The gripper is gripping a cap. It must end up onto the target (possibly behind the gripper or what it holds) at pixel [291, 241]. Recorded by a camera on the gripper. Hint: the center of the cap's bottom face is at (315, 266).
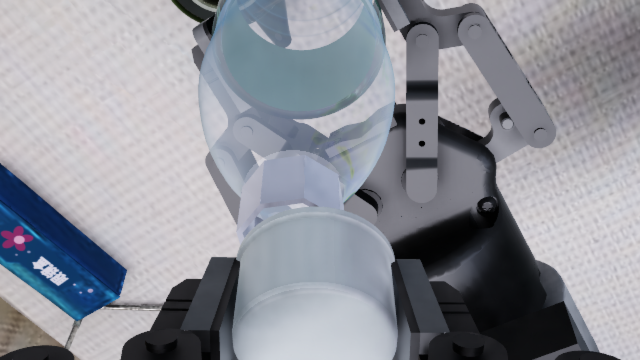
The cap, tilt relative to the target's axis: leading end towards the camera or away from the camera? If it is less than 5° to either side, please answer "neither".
neither
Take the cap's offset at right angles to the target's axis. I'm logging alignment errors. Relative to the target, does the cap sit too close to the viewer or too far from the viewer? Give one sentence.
It sits too close to the viewer.
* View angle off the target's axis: 41.7°
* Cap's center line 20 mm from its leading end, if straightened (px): (315, 339)
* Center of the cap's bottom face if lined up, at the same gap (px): (289, 296)
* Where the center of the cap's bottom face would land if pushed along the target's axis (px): (315, 212)
